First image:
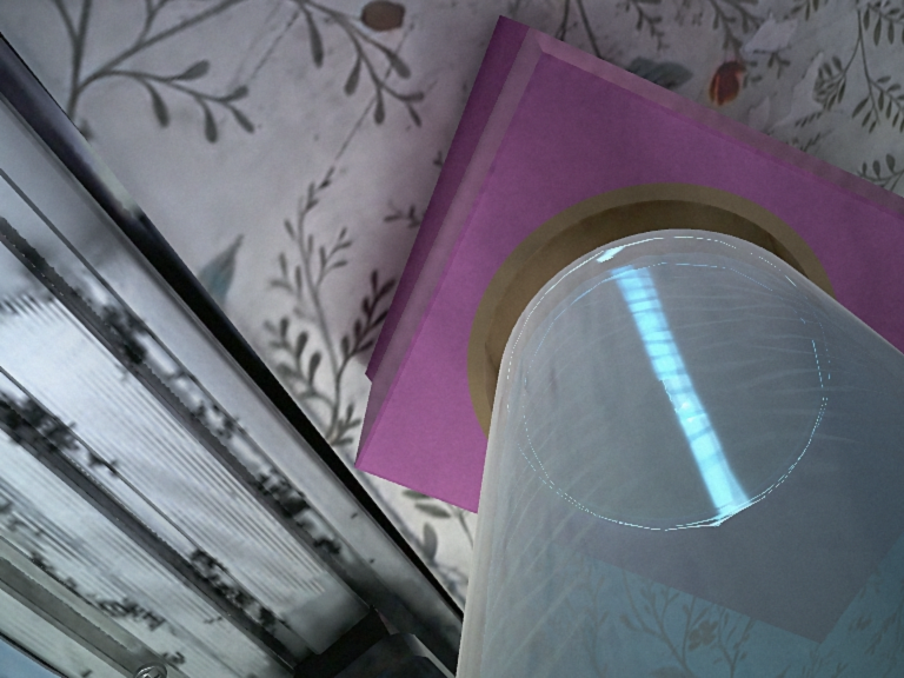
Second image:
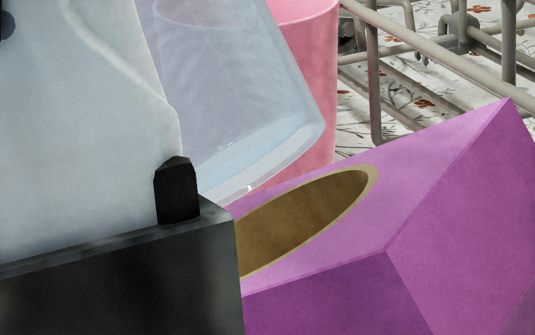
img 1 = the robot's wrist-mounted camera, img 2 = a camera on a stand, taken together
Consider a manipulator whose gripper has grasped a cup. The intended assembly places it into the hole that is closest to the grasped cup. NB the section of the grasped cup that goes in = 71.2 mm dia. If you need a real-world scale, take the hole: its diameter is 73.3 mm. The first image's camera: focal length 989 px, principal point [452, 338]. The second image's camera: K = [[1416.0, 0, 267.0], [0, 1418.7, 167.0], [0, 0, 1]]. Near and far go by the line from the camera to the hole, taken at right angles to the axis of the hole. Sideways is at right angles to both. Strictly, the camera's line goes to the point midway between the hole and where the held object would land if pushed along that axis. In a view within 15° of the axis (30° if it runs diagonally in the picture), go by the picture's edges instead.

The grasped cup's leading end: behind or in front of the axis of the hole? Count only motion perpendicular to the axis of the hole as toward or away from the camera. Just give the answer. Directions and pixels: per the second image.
Behind
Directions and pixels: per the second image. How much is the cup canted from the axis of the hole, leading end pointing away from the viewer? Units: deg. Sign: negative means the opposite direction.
-1
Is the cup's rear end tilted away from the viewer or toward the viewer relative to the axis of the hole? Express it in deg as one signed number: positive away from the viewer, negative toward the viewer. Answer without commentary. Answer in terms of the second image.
1
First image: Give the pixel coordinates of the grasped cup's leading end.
[666, 390]
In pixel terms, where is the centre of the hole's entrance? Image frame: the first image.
[652, 364]
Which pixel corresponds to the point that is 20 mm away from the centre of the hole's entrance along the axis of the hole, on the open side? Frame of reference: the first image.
[669, 407]
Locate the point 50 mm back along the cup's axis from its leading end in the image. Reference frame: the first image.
[722, 532]
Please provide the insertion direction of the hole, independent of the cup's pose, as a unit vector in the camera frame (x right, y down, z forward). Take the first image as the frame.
[0.02, -0.40, 0.92]
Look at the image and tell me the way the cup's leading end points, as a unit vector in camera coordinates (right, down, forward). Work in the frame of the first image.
[0.03, -0.38, 0.92]
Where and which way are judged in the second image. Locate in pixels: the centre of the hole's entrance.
[269, 229]
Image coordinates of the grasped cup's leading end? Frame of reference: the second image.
[239, 177]
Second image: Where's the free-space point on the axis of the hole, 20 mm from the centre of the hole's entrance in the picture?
[239, 178]
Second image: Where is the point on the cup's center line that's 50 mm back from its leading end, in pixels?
[160, 45]
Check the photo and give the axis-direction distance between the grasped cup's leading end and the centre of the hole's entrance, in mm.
19.4 mm
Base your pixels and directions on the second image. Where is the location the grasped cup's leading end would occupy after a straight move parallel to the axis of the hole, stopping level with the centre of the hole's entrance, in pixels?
[268, 227]
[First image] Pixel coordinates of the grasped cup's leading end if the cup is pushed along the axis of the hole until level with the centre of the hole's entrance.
[650, 350]
